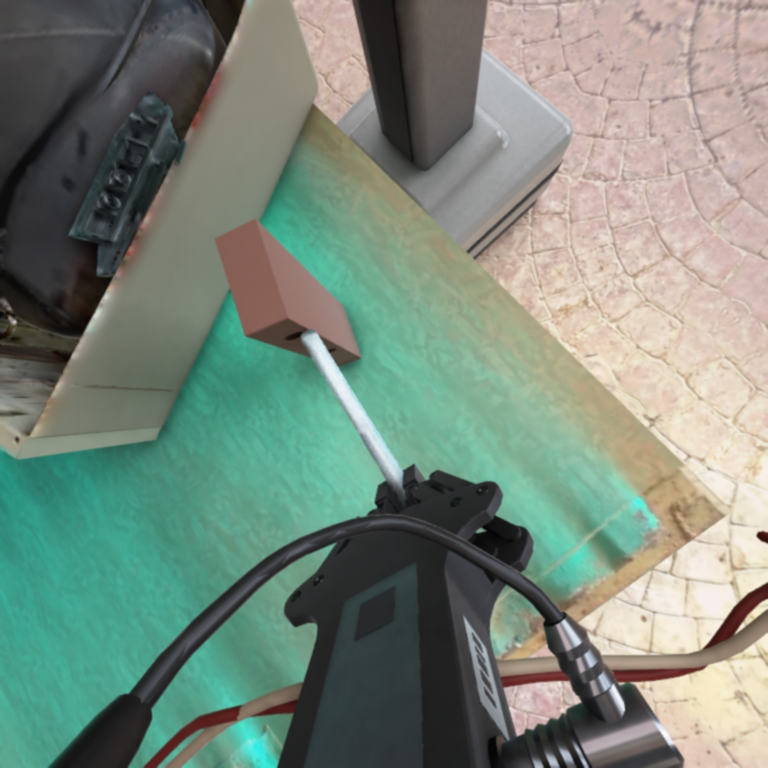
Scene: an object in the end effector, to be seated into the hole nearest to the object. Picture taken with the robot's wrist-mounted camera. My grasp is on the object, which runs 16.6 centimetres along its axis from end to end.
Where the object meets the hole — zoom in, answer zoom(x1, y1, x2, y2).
zoom(270, 290, 370, 390)
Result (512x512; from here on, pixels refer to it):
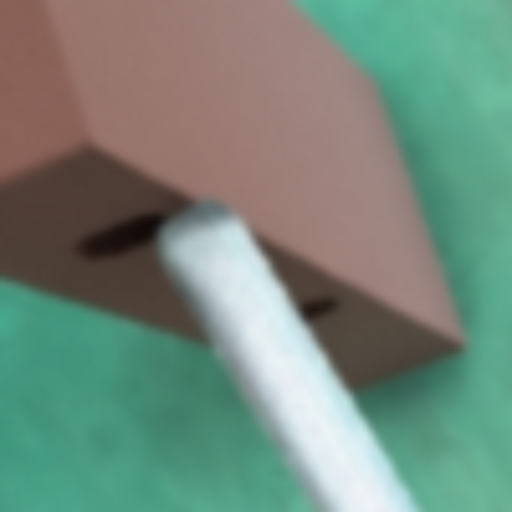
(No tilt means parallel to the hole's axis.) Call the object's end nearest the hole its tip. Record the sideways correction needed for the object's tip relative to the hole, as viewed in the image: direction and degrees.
Right, 12.3°
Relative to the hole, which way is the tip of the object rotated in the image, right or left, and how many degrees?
Left, 12.3 degrees
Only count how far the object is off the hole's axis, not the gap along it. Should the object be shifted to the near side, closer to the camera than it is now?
No
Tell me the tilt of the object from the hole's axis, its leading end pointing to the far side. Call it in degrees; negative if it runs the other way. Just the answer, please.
2.4
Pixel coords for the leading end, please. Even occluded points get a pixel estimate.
(190, 221)
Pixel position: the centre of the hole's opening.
(125, 237)
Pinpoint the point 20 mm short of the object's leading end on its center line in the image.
(279, 366)
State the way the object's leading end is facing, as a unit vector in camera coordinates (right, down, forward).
[-0.53, -0.84, 0.10]
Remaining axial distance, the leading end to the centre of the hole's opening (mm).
1.5 mm
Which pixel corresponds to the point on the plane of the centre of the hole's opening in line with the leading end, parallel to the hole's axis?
(186, 209)
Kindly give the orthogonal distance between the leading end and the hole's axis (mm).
8.3 mm
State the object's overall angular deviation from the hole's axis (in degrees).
12.5 degrees
